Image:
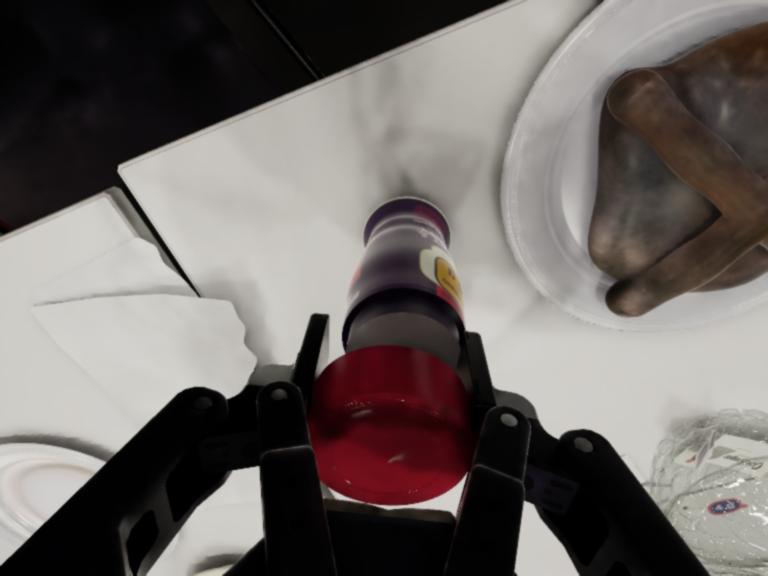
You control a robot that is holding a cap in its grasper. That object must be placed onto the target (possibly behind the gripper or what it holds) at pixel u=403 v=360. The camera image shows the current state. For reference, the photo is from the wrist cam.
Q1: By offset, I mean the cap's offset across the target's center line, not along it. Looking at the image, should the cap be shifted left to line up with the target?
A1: No

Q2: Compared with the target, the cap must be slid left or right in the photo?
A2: Right

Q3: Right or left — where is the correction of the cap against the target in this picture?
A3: Right

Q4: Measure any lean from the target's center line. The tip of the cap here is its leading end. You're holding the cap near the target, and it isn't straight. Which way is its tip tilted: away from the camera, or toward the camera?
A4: toward

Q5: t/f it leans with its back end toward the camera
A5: false

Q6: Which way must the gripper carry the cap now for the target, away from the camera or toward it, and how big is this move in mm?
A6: Toward the camera, 2.6 mm.

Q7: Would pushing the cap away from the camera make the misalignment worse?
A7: Yes
